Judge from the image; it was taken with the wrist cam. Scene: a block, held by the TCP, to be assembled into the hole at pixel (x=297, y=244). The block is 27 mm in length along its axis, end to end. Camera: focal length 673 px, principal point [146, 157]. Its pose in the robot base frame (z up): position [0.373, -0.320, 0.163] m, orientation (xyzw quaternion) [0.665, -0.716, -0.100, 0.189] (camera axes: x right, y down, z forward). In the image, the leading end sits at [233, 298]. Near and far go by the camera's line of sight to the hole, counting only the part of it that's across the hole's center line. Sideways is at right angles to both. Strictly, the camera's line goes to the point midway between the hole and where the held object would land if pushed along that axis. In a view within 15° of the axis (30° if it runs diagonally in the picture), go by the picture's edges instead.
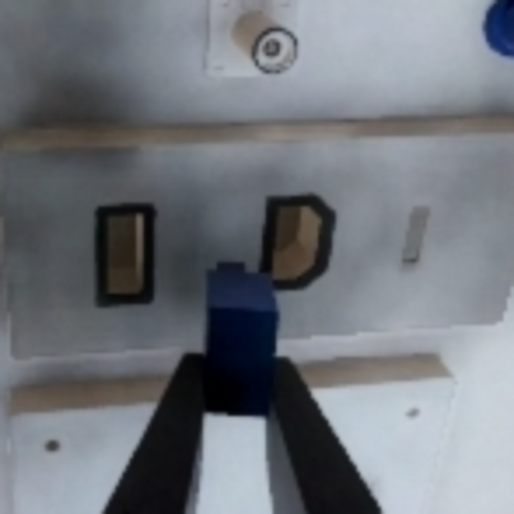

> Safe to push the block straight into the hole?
Not yet. Tilt the block's back end 6° to the right and 15° further from the camera, pivoting on its leading end. Move the block 18 mm to the right and 2 mm nearer to the camera. Then push it straight in.
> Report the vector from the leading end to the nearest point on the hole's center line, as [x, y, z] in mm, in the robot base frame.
[9.7, -14.8, 0.0]
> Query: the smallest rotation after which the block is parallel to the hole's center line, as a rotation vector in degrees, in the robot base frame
[12, -11, 0]
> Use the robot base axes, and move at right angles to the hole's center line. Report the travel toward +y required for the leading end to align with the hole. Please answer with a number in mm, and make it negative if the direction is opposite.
-15
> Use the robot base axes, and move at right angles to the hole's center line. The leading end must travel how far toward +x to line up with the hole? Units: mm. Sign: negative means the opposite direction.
10
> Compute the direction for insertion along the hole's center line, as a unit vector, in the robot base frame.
[0.00, 0.00, -1.00]
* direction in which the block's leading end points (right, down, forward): [0.08, -0.23, 0.97]
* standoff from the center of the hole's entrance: 3 mm
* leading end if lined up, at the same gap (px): [301, 251]
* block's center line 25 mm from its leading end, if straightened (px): [268, 379]
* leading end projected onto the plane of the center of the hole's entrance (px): [229, 290]
